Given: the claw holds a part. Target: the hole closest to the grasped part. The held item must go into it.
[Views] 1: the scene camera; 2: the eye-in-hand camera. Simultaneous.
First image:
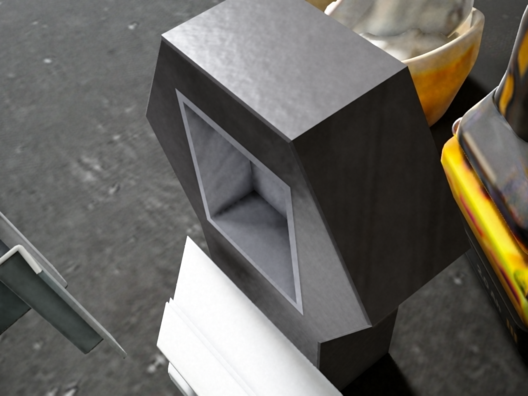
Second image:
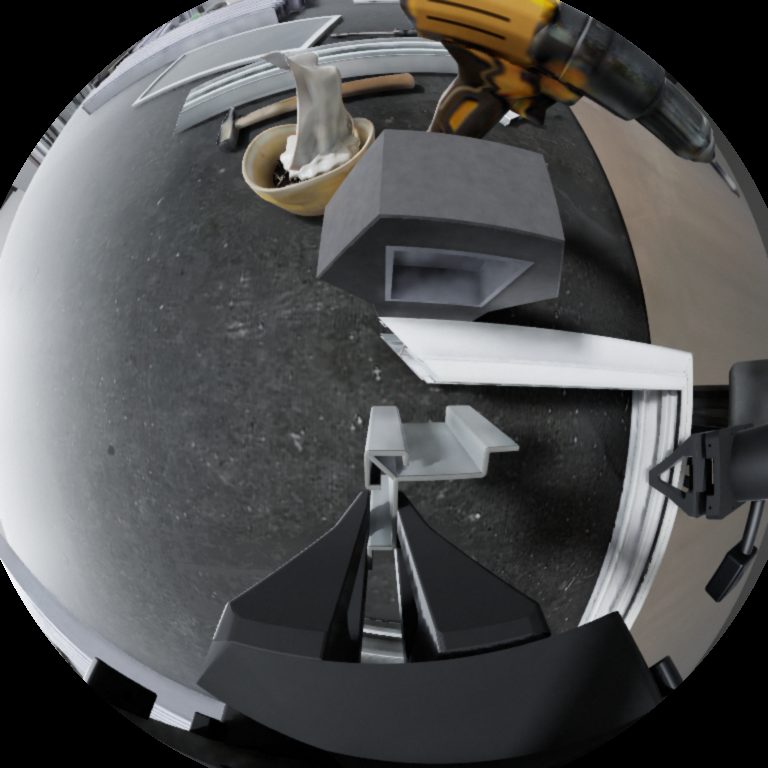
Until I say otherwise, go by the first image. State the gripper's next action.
Swing the part's tail end 8 deg up in the image and 6 deg toward the camera, pivoting on its leading end. Move the part 17.3 mm down in the image and 7.5 mm away from the camera. Then slide it straight in.
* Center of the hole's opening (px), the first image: [241, 206]
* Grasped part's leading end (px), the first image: [47, 265]
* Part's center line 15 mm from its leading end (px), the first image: [5, 300]
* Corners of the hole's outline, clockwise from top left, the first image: [182, 101], [284, 189], [296, 304], [210, 218]
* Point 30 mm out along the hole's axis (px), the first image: [167, 255]
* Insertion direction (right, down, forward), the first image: [0.78, -0.52, 0.35]
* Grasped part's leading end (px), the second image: [430, 422]
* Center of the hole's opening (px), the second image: [446, 283]
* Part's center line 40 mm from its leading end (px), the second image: [425, 509]
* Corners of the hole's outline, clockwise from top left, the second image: [394, 250], [524, 264], [478, 305], [390, 299]
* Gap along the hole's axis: 62.9 mm
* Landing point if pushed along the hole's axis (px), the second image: [433, 267]
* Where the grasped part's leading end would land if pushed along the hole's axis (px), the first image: [219, 157]

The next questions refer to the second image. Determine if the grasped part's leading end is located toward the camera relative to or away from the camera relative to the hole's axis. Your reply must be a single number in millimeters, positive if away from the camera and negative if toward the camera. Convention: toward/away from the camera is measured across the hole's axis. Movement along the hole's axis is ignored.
-18.0

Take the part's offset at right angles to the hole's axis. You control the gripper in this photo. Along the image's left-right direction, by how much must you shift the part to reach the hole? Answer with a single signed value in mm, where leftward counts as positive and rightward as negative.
-5.6 mm

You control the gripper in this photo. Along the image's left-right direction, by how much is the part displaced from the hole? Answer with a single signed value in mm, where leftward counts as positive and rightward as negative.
+5.6 mm
